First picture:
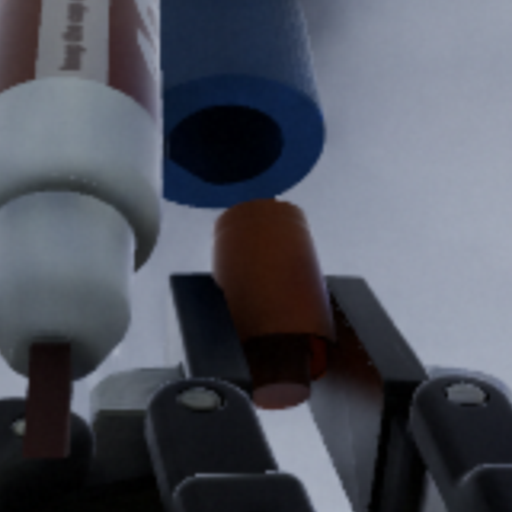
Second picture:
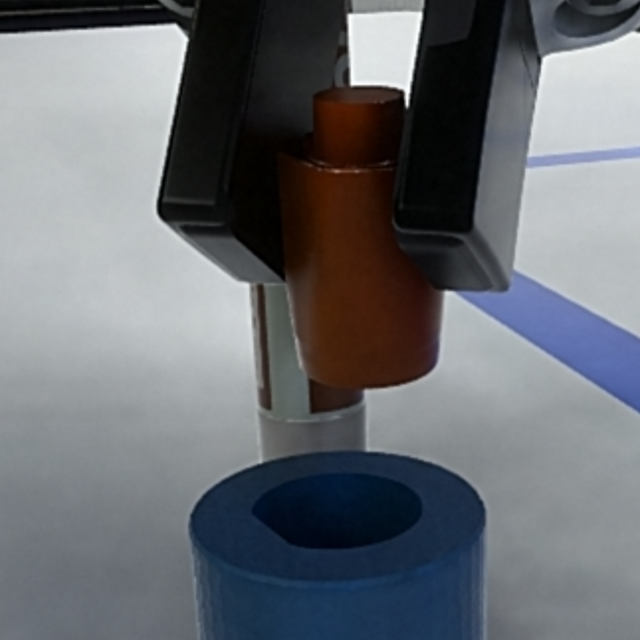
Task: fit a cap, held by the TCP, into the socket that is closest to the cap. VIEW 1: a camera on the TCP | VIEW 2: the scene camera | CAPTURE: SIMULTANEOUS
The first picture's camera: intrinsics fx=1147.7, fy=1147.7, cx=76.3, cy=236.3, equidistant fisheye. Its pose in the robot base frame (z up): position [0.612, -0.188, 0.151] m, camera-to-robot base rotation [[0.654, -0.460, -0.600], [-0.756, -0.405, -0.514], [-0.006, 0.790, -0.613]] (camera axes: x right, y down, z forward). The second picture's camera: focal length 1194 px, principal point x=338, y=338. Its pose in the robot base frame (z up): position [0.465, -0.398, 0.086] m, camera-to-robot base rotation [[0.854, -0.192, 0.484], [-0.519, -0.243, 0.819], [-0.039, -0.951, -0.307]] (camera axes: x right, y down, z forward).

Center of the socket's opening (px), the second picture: x=336, y=508
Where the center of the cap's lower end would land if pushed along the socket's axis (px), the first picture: x=250, y=141
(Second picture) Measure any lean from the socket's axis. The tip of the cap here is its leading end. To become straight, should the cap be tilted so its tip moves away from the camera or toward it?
It should be tilted so its tip moves toward the camera.
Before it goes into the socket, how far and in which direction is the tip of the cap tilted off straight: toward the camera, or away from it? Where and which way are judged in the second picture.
5° away from the camera
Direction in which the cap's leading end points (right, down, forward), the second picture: [0.04, 0.92, 0.39]
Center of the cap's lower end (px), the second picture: x=369, y=360
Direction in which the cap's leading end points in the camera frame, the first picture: [-0.01, -0.84, 0.54]
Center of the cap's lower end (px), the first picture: x=260, y=226
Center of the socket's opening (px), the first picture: x=225, y=146
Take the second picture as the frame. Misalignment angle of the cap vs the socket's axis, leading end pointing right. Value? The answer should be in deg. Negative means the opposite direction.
0
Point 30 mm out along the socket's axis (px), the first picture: x=240, y=300
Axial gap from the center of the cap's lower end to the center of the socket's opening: 17 mm
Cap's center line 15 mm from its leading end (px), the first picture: x=270, y=313
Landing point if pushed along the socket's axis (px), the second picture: x=374, y=507
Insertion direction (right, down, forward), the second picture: [0.04, 0.95, 0.31]
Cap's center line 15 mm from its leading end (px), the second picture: x=363, y=225
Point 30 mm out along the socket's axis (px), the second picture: x=325, y=244
